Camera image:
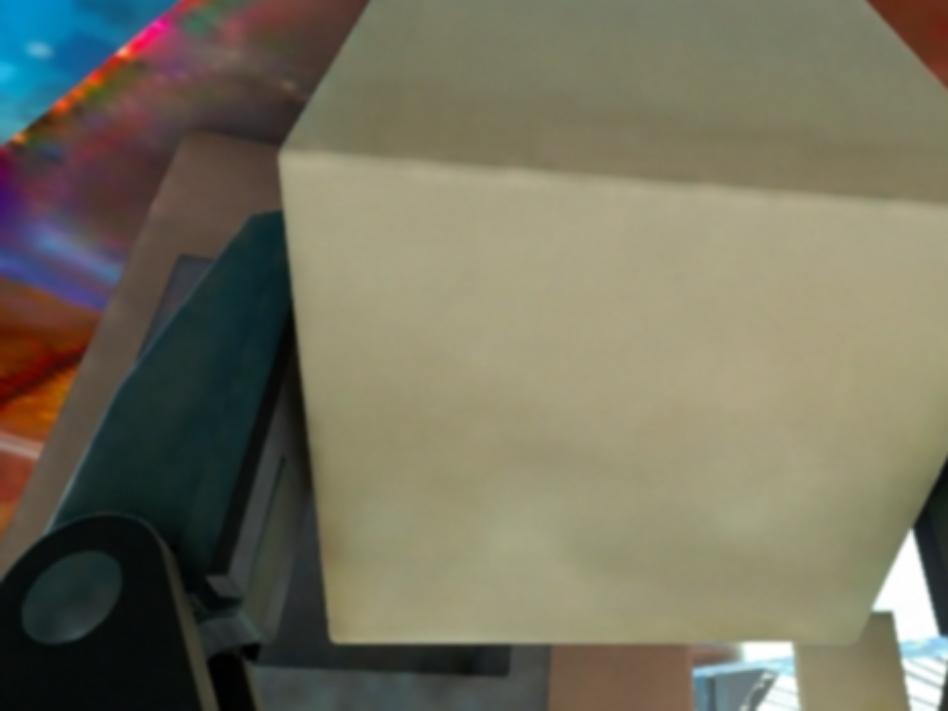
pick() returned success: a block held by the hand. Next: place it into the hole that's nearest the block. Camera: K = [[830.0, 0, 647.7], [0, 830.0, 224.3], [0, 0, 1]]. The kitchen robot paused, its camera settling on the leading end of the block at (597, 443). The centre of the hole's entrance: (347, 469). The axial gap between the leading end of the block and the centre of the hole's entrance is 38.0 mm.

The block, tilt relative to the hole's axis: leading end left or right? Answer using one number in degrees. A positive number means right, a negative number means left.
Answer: 15
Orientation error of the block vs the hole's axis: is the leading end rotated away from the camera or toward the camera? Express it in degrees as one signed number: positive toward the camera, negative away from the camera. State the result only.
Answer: 16
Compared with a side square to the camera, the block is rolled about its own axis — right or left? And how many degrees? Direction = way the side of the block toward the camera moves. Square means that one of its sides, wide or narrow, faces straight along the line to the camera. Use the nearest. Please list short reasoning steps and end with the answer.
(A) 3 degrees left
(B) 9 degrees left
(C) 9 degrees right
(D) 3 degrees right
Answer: Across its leading end, its midline runs from (380, 435) to (799, 451)
Square to the camera, that would run from (388, 411) to (804, 475)
So it's rolled about 9° right
Answer: C
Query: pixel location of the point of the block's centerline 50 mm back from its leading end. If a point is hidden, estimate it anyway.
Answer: (648, 129)
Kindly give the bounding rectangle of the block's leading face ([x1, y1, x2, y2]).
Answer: [328, 300, 858, 646]
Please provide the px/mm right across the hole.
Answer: 6.0
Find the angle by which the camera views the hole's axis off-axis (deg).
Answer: 20 degrees
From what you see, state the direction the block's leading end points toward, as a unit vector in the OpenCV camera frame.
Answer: [-0.14, 0.83, 0.54]
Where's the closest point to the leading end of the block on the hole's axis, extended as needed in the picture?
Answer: (367, 369)
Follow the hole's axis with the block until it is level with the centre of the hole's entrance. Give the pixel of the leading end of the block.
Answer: (534, 525)
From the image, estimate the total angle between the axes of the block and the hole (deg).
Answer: 22 degrees
